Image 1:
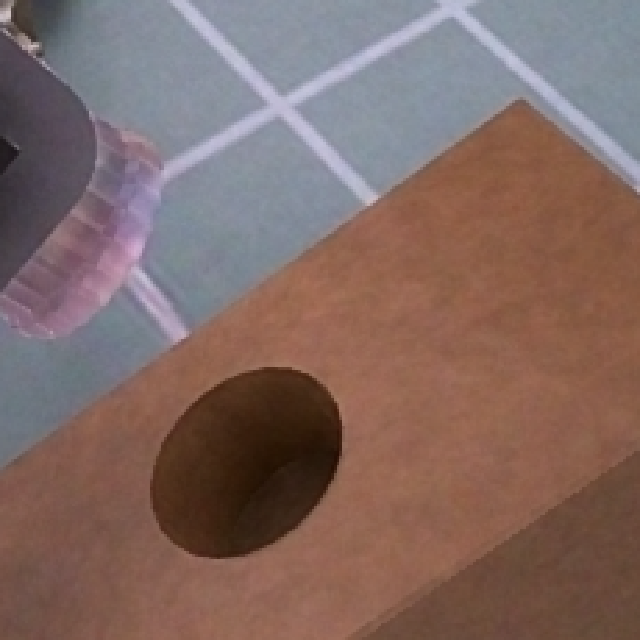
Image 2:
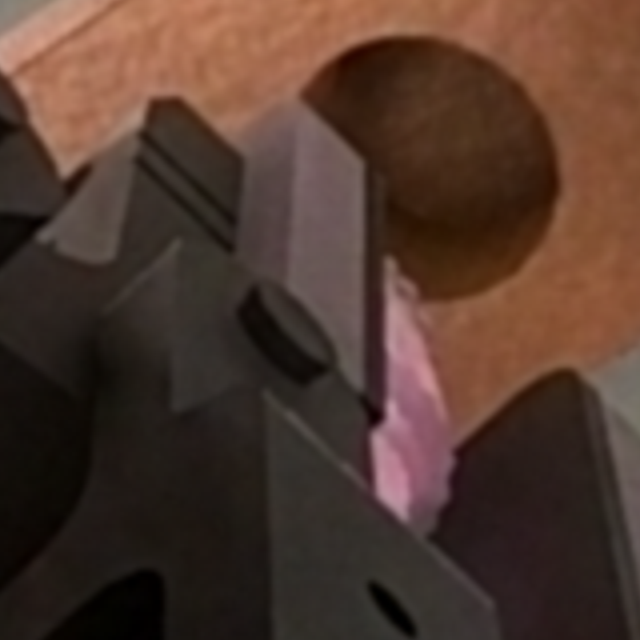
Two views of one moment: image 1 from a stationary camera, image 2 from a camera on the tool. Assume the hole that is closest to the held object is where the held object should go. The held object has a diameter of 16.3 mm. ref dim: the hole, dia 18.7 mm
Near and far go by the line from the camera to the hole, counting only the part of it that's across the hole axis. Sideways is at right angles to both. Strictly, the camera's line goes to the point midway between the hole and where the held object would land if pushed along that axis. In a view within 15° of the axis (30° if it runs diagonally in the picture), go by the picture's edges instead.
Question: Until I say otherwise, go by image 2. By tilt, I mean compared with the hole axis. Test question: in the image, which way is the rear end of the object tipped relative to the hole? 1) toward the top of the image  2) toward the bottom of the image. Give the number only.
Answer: 1
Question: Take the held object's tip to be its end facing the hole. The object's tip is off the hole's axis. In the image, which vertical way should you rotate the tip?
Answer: Up
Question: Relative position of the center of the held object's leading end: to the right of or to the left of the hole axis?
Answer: Left
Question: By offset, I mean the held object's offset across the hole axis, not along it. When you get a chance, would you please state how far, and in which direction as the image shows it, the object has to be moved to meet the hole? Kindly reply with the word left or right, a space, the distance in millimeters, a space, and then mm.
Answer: right 2 mm
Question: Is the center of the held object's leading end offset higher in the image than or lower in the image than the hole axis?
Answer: Lower
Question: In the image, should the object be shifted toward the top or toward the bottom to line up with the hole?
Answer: Toward the top
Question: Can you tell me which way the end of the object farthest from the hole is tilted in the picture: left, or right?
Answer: Right
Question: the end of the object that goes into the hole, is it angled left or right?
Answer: left
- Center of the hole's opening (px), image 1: (243, 458)
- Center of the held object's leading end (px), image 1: (94, 242)
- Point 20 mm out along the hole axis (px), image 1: (119, 324)
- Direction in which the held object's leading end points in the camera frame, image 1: [0.74, 0.47, 0.48]
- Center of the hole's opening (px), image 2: (418, 169)
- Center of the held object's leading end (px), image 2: (293, 350)
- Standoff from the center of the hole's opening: 2.7 cm
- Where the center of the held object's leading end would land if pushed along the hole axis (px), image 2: (391, 196)
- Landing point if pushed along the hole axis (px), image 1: (267, 436)
